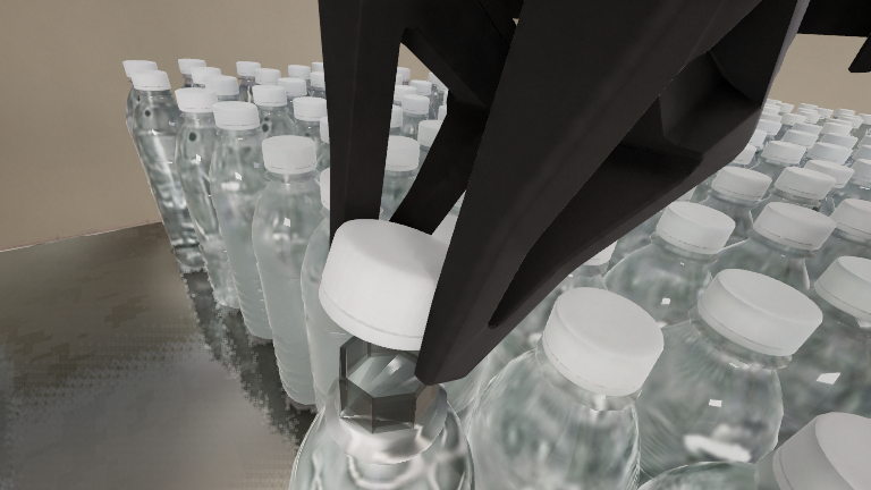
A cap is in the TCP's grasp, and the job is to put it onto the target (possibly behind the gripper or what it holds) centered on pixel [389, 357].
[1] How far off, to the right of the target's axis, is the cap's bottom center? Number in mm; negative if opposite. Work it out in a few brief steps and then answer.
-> Bottom at (387, 306), target at (389, 357)
Gap along the axis ≈ 13.9 mm
Pushed straight on, it lands at (386, 352)
Its miss has a component of 3.2 px to the left
Scale that way ≈ 4.42 px/mm
Offset = 3.2 / 4.42 = 0.7 mm
=> -0.7

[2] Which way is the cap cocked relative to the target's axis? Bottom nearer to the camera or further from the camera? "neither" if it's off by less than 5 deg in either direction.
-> nearer
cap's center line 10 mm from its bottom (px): (402, 264)
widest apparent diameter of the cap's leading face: 139 px
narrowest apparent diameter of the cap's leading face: 70 px
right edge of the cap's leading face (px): (450, 322)
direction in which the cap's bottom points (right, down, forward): [-0.34, 0.89, 0.30]
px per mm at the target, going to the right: 4.5
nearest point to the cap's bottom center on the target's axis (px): (391, 312)
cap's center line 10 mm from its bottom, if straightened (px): (389, 267)
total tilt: 20 deg
